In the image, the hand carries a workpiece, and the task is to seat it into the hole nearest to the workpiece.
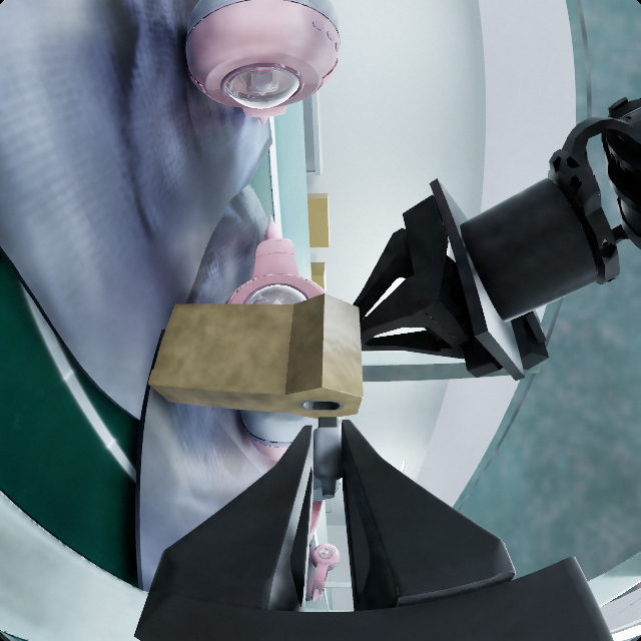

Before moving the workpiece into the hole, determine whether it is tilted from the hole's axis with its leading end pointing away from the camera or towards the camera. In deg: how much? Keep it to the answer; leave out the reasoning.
away, 18°
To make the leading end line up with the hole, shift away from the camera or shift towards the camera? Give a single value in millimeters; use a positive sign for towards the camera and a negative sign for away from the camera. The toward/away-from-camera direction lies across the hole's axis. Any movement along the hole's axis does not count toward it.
-0.1
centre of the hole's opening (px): (321, 405)
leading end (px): (328, 418)
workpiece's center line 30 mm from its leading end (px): (328, 485)
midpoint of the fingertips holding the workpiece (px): (326, 435)
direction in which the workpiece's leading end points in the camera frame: [0.01, -0.57, 0.82]
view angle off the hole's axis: 68°
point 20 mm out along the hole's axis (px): (320, 452)
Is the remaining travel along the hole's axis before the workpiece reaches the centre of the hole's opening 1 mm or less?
no
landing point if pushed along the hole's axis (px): (328, 405)
